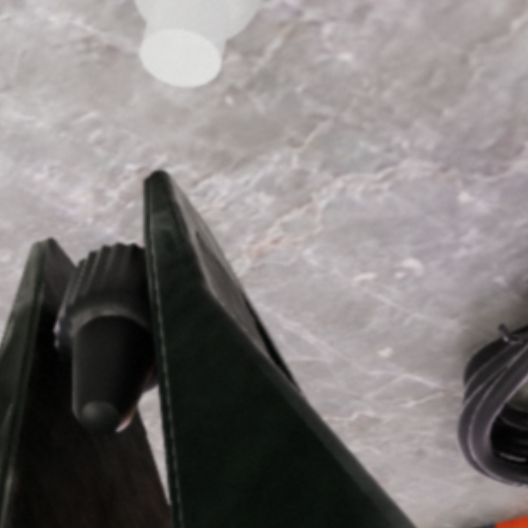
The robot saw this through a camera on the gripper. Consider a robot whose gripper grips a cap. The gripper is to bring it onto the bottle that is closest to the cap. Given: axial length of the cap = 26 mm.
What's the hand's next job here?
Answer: Tilt the cap's rear end 25 degrees further from the camera, pivoting on its leading end. Move the cap 0.8 cm nearer to the camera. Then guide it straight on.
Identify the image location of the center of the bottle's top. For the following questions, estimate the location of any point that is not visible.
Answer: (180, 58)
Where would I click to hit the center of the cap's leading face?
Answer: (127, 295)
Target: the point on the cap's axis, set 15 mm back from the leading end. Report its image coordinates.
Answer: (112, 363)
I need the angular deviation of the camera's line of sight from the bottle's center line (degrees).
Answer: 46
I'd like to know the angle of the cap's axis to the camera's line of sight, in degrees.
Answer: 32
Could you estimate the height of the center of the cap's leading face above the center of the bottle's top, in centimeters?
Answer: 3.5
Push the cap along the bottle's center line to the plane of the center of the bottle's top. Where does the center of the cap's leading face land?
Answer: (171, 95)
